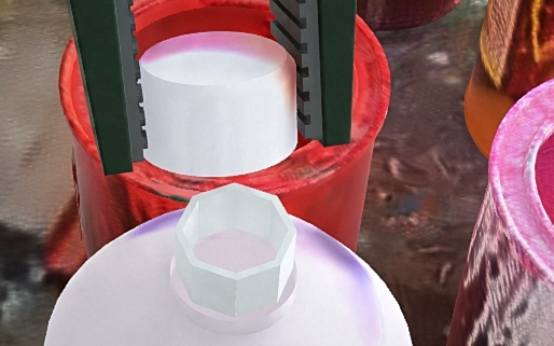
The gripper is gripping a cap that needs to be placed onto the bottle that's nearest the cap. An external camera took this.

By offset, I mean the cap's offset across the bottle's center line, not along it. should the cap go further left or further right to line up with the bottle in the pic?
further right
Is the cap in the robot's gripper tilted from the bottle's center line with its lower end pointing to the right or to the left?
right
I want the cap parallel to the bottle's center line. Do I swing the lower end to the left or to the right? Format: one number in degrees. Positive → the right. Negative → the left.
-4
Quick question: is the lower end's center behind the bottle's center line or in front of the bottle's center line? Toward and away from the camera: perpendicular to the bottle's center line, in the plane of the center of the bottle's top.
behind
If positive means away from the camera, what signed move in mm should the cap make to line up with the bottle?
-4.7 mm
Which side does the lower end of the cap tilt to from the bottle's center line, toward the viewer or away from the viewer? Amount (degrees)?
21° toward
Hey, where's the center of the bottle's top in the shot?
(235,229)
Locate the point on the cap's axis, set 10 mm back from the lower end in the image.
(215,88)
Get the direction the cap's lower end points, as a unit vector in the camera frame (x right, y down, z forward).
[0.04, 0.89, 0.46]
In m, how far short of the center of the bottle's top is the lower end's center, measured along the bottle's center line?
0.0193 m
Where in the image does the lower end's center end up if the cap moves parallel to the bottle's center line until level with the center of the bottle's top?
(217,209)
